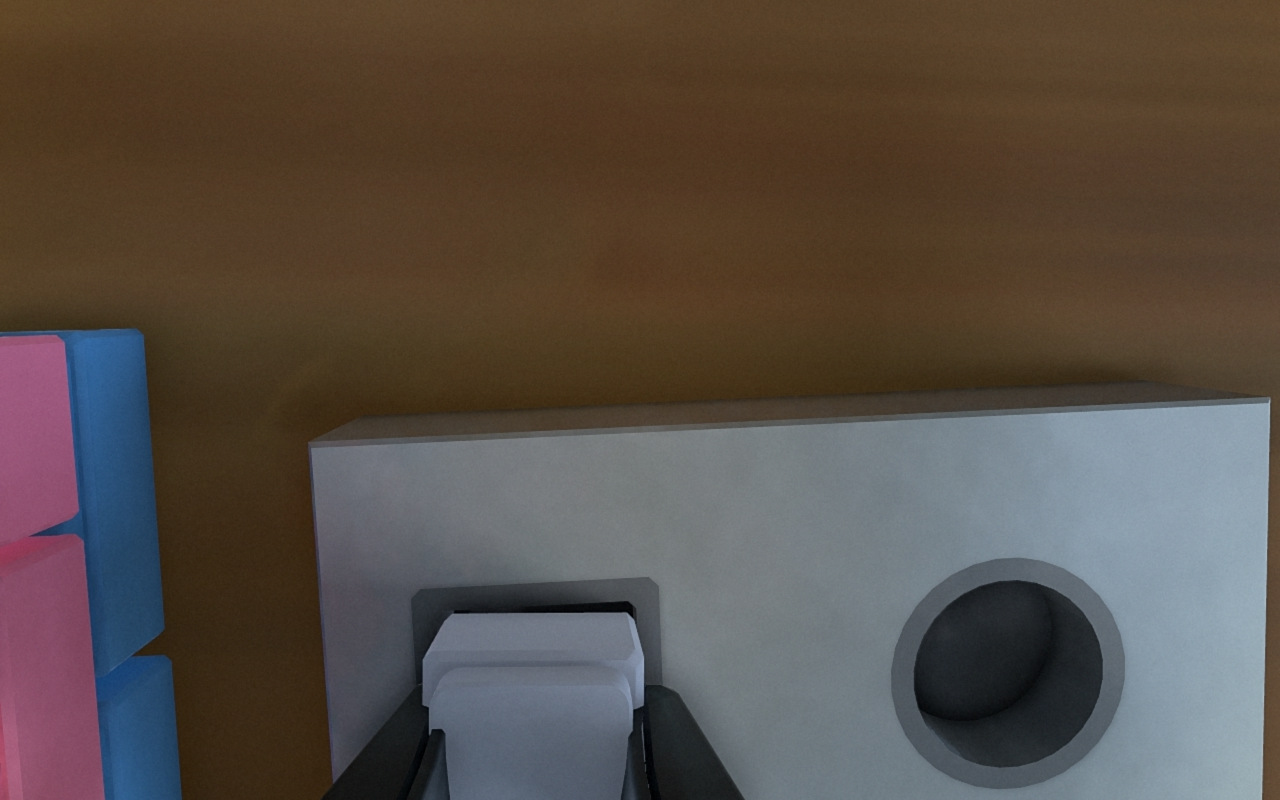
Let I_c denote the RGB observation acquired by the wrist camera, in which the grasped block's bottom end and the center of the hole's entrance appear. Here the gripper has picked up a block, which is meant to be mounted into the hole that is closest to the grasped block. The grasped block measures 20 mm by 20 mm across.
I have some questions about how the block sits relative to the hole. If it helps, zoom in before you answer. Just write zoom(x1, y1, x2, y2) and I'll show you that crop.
zoom(350, 430, 720, 800)
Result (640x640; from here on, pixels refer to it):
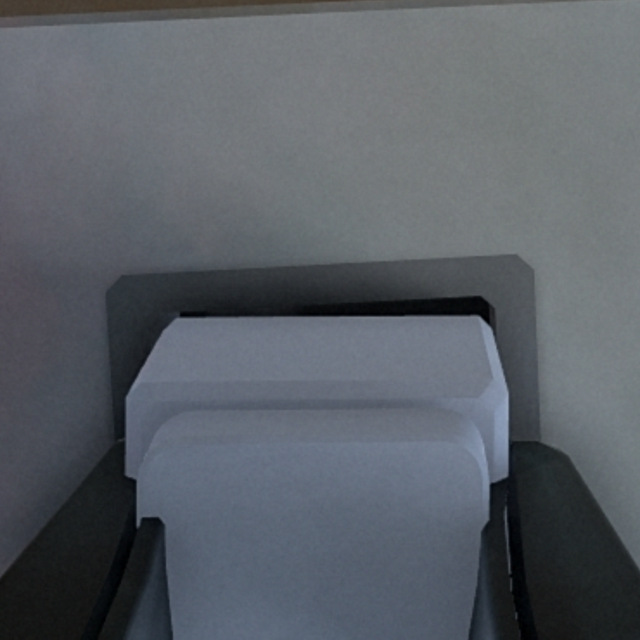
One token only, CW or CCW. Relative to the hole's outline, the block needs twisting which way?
CCW
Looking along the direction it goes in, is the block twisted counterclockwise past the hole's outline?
No.
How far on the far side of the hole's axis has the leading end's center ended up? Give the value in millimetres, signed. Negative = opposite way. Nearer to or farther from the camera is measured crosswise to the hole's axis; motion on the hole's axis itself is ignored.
-0.3
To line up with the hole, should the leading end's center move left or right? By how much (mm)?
0.2 mm right
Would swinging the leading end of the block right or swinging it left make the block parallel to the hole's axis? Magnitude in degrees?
0°
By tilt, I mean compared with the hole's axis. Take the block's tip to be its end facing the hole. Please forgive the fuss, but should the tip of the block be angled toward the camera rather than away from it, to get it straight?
Yes
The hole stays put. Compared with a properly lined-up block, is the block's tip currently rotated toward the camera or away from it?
The tip is rotated 5° away from the camera.
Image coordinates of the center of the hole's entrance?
[330, 471]
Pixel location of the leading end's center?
[327, 478]
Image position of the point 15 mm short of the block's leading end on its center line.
[317, 568]
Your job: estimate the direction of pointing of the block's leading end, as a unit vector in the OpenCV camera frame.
[-0.07, -0.01, 1.00]
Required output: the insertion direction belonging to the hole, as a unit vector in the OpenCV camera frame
[-0.05, -0.09, 0.99]
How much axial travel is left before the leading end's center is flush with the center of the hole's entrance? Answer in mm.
1.8 mm
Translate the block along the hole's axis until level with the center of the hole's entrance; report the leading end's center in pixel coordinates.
[328, 466]
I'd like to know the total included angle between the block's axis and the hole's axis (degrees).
5
